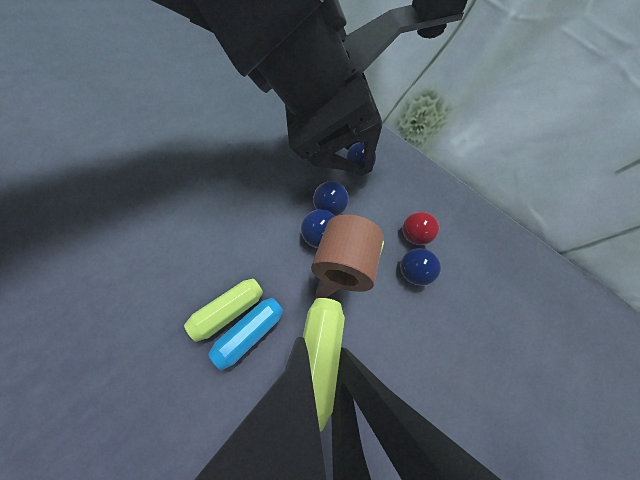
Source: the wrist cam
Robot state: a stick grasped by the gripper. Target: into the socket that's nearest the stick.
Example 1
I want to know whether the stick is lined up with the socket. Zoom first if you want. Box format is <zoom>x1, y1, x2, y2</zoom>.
<zoom>240, 220, 430, 410</zoom>
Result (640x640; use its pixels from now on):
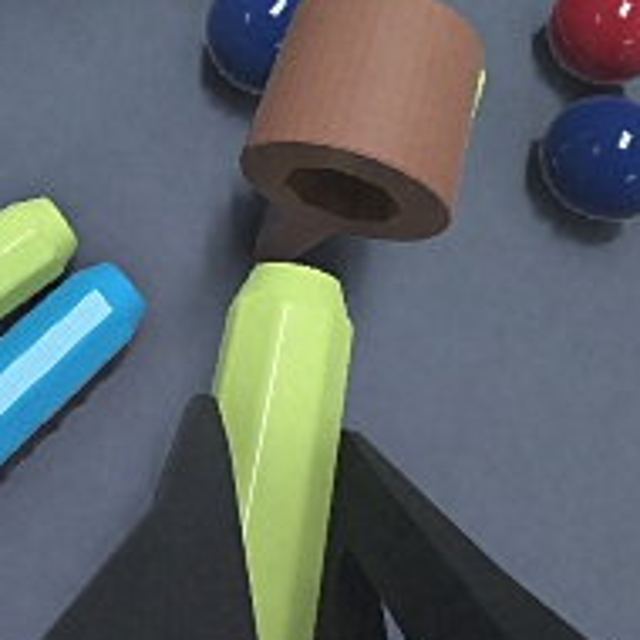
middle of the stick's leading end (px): x=297, y=275
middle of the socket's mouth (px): x=341, y=195
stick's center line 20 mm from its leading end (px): x=273, y=413
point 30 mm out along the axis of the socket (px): x=290, y=375
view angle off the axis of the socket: 69°
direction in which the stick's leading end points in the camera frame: [0.19, -0.84, 0.50]

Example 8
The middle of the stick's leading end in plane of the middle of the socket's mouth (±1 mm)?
no
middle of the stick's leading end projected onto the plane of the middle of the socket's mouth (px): x=324, y=184

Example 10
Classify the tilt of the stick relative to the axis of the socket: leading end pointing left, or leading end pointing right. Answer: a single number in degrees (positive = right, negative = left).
-7

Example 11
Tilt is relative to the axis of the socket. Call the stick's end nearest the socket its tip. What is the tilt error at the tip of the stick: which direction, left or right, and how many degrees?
Left, 7°

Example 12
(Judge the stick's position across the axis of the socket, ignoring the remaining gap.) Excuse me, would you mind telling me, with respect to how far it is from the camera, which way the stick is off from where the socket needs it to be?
Too near the camera

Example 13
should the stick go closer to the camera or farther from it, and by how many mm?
farther from the camera, 2.6 mm

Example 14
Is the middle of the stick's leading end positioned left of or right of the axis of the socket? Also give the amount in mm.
3.3 mm left
